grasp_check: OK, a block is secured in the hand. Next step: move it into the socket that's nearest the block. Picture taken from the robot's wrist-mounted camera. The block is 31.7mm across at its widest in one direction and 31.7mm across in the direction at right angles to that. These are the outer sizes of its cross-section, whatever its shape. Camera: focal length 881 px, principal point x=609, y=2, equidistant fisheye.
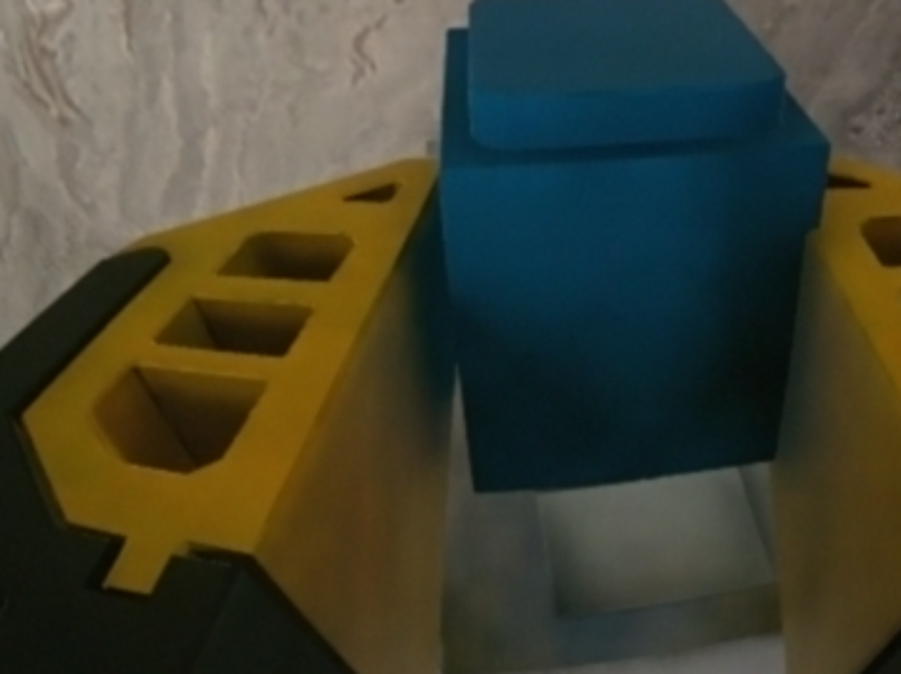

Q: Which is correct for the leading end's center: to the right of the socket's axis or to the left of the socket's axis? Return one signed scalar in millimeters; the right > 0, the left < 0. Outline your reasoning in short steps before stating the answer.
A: Leading end at x=607, y=381, socket at x=666, y=486
Gap along the axis ≈ 22.4 mm
Pushed straight in, it lands at x=606, y=481
Its miss has a component of 60.9 px to the left
Scale that way ≈ 7.58 px/mm
Offset = 60.9 / 7.58 = 8.0 mm
=> -8.0

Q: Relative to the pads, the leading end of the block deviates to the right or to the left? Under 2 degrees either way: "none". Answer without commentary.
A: none

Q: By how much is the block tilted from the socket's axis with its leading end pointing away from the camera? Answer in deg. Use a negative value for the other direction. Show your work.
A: If it were straight, the block would be seen about 38° from end-on
It's seen about 47° from end-on
Its rear end leans 47 - 38 = 9° further from the camera, so its leading end points nearer to the camera
=> -9

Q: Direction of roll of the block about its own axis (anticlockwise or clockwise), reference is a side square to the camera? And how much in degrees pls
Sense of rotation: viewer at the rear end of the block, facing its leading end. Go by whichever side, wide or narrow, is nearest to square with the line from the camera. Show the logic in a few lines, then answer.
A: Across its leading end, its midline runs from x=468, y=390 to x=740, y=365
Square to the camera, that would run from x=469, y=376 to x=744, y=380
So it's rolled about 9° anticlockwise
=> 9 degrees anticlockwise

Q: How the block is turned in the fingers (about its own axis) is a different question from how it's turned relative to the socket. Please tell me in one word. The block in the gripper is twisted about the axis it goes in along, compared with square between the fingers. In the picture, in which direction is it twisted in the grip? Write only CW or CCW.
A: CCW

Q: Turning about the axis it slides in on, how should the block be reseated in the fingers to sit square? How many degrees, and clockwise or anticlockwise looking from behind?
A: 8 degrees clockwise

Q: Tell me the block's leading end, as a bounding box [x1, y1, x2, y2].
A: [466, 288, 780, 495]

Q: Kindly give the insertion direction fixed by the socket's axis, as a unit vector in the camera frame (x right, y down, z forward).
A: [-0.01, 0.89, 0.45]

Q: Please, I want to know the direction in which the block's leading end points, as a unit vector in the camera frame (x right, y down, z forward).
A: [-0.01, 0.95, 0.32]

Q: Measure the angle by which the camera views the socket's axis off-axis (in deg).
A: 32
